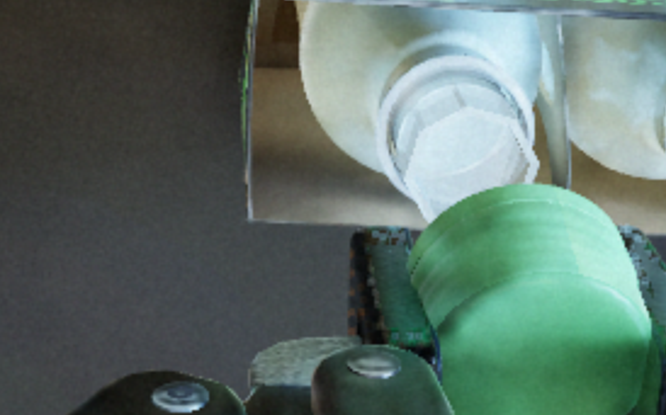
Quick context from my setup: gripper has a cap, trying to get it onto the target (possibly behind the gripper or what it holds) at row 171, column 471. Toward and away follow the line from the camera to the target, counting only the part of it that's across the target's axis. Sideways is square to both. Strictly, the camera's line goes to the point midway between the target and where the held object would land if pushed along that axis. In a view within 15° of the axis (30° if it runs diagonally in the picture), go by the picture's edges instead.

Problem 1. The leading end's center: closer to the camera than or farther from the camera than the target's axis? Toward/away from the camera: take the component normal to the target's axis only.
closer
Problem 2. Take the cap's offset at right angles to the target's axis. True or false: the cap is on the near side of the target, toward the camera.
True
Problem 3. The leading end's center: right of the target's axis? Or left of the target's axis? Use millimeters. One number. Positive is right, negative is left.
-1
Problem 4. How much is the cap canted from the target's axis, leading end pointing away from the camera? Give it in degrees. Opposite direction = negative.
-10
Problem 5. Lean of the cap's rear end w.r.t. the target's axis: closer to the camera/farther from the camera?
farther
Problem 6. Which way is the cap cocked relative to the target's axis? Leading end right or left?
right
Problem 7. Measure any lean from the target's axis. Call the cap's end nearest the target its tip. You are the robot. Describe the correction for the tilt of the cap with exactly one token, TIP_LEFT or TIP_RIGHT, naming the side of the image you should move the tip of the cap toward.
TIP_LEFT
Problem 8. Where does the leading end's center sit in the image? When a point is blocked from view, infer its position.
(514, 278)
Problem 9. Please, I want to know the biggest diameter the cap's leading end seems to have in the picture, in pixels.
225
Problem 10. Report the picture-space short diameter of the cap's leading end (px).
180
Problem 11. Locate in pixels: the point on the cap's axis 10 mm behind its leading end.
(528, 330)
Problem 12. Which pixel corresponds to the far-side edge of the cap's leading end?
(551, 357)
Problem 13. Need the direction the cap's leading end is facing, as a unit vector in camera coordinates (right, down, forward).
[-0.04, -0.58, 0.82]
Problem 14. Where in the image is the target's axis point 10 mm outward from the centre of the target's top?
(481, 193)
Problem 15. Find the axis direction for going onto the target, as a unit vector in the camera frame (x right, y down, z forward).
[-0.05, -0.40, 0.91]
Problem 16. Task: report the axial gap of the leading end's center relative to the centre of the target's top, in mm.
53
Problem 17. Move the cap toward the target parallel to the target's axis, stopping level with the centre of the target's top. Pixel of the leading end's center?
(454, 141)
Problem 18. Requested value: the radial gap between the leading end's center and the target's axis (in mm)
6
